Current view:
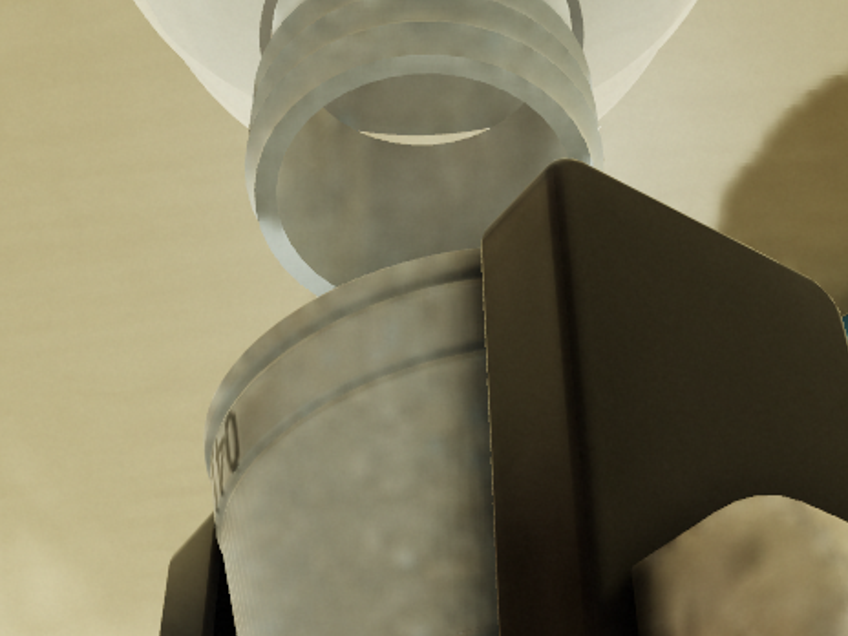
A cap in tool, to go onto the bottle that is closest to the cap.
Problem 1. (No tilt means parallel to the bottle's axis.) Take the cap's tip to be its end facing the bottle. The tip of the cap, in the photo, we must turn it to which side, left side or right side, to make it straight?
right

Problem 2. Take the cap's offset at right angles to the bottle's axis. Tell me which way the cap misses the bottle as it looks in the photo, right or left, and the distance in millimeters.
Right, 1.9 millimeters

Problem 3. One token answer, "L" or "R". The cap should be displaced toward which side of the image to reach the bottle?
L

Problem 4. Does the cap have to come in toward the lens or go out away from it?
in

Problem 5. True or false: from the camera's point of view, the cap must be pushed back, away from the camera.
False

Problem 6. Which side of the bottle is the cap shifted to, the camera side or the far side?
The far side, 0.6 mm.

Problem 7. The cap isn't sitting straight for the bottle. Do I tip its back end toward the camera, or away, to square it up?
Toward

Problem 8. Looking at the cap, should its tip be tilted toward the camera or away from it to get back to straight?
away

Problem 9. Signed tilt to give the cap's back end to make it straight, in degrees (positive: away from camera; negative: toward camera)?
-12°
